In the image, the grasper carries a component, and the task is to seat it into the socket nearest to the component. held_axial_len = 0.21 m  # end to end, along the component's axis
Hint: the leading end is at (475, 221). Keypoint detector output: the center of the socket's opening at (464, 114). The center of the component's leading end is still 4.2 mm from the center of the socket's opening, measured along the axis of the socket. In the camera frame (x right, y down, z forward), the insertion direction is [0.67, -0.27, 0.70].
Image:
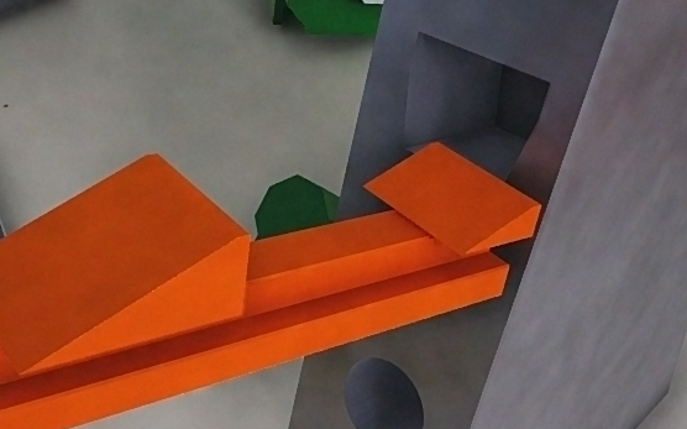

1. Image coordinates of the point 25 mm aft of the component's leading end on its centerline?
(329, 257)
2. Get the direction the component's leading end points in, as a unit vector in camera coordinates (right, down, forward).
[0.82, -0.23, 0.53]
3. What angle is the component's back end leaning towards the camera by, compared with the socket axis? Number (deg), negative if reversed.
-13
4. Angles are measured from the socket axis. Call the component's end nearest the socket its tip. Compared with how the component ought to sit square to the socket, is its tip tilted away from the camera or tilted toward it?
Toward it
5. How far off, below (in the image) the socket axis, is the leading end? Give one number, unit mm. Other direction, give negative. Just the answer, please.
14.5
